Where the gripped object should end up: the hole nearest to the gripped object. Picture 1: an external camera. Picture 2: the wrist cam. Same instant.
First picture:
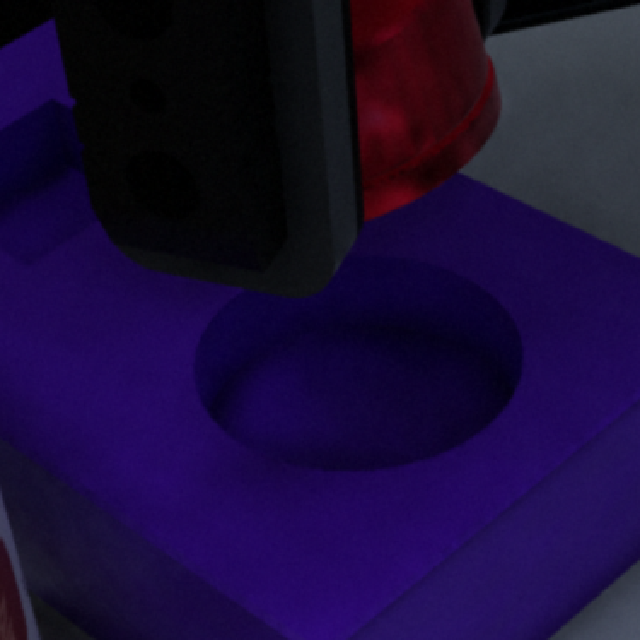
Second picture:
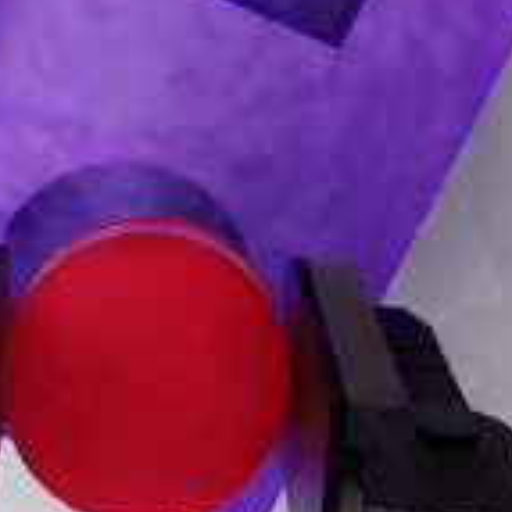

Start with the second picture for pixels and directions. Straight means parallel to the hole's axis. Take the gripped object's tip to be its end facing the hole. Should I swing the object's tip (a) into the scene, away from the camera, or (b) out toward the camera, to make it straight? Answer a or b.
b
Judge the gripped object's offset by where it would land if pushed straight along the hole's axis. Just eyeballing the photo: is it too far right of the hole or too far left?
It's too far right.
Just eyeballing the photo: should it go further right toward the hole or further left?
It should go further left.
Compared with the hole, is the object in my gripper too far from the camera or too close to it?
It's too close to the camera.
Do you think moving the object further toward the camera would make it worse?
Yes
